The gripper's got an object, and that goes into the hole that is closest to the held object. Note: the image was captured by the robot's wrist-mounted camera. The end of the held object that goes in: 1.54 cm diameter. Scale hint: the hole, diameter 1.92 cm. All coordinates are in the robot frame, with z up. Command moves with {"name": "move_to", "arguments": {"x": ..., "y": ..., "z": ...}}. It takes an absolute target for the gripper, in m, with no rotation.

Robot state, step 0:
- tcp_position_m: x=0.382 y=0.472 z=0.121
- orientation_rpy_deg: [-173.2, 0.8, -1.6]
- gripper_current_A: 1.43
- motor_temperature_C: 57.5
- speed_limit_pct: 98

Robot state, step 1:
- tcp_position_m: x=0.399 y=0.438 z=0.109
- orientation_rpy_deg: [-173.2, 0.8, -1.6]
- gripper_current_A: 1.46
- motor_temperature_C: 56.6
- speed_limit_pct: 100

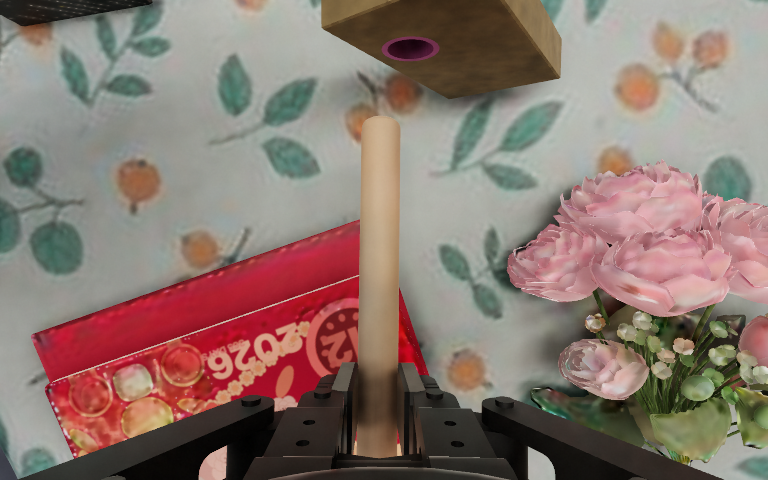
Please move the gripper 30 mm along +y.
{"name": "move_to", "arguments": {"x": 0.399, "y": 0.468, "z": 0.109}}
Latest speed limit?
100%
